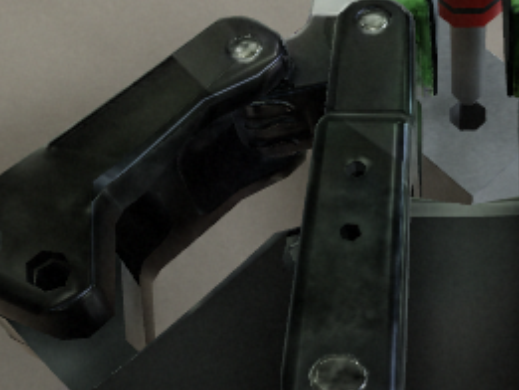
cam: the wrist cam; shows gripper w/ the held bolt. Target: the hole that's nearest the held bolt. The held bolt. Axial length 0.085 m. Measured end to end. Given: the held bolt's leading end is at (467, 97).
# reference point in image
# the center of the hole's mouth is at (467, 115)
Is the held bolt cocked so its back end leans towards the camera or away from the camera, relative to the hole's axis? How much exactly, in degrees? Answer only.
Away, 2°
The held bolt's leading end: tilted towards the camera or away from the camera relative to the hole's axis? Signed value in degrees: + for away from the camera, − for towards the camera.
-2
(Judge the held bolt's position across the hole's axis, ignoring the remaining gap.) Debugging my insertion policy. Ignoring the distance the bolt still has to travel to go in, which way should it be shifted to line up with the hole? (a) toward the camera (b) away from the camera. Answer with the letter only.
a
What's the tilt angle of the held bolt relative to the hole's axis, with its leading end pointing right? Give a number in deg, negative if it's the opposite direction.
1
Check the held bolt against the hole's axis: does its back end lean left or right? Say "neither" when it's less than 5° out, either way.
neither
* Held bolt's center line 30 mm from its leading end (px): (468, 30)
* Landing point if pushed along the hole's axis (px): (467, 107)
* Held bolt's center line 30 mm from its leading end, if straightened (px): (470, 34)
